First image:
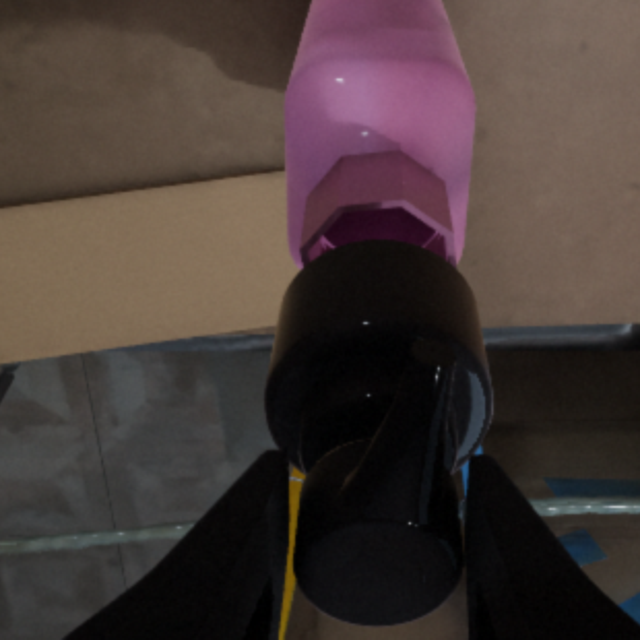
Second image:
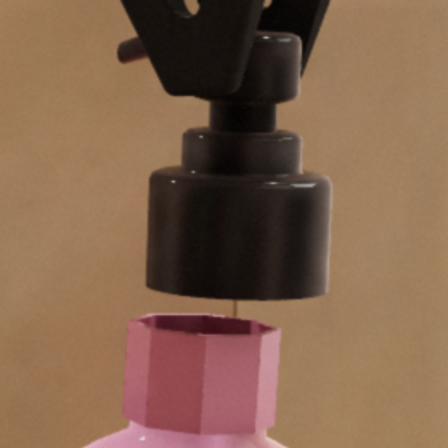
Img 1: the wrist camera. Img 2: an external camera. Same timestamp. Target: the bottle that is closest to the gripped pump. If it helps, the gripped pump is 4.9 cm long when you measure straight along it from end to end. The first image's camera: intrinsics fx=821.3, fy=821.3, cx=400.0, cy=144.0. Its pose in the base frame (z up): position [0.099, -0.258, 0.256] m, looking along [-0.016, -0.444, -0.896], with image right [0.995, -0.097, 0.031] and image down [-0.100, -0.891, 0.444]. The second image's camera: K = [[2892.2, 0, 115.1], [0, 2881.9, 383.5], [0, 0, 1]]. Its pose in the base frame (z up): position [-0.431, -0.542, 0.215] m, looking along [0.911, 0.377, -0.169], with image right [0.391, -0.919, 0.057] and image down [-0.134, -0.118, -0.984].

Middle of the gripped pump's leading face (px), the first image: (379, 325)
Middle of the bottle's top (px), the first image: (379, 268)
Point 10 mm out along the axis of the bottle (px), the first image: (380, 302)
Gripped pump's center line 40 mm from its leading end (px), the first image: (378, 513)
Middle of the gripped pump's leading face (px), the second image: (236, 287)
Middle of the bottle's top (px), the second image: (204, 324)
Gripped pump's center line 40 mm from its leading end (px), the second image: (244, 80)
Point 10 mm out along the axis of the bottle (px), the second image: (207, 273)
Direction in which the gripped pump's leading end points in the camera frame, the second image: [-0.03, 0.99, 0.17]
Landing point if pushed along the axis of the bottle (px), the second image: (233, 328)
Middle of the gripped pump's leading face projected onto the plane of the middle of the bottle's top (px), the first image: (378, 297)

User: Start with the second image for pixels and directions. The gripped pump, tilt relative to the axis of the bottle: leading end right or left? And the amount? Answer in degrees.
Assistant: Right, 1 deg

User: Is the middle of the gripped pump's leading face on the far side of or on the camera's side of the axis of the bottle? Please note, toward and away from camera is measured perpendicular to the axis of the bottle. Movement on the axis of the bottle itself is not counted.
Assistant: Camera's side
